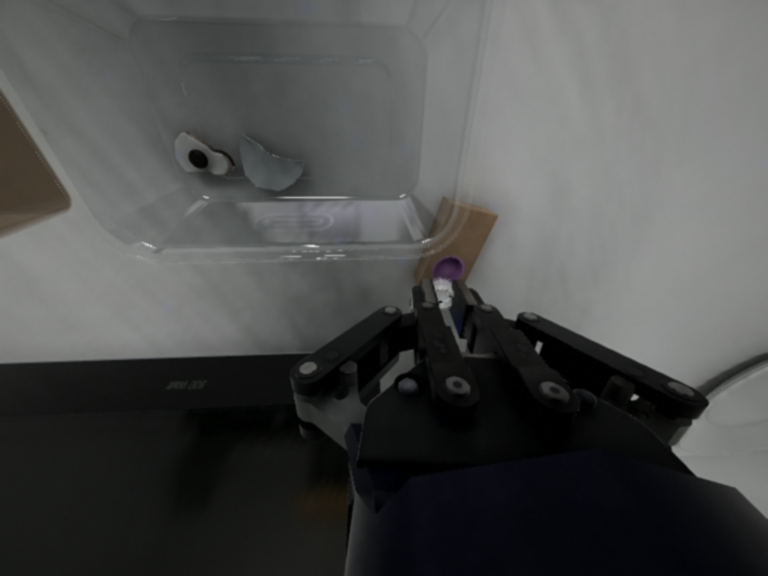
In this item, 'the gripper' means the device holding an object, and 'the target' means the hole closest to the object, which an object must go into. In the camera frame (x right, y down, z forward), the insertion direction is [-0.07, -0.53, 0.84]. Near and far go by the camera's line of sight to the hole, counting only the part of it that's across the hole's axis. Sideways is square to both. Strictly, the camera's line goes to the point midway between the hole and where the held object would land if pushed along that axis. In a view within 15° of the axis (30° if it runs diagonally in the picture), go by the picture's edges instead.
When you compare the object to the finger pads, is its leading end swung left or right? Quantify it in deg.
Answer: Right, 5°

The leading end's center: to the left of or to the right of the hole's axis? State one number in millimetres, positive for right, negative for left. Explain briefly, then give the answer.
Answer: Leading end at [441, 288], hole at [447, 270]
Gap along the axis ≈ 15.6 mm
Pushed straight in, it lands at [435, 277]
Its miss has a component of 13.9 px left
Scale that way ≈ 1.41 px/mm
Offset = 13.9 / 1.41 = 9.9 mm
Final answer: -9.9

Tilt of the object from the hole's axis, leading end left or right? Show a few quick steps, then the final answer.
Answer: Leading end at [441, 288]
10 mm back along its center line: [441, 297]
If it were straight, that would be at [445, 296]
The difference has a component of 3.4 px left
At about 1.58 px/mm, that's 3.4 / 1.58 = 2.2 mm
Its rear end leans asin(2.2 / 10) = 13° that way, so its leading end points right
Final answer: Right
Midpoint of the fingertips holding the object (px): [440, 293]
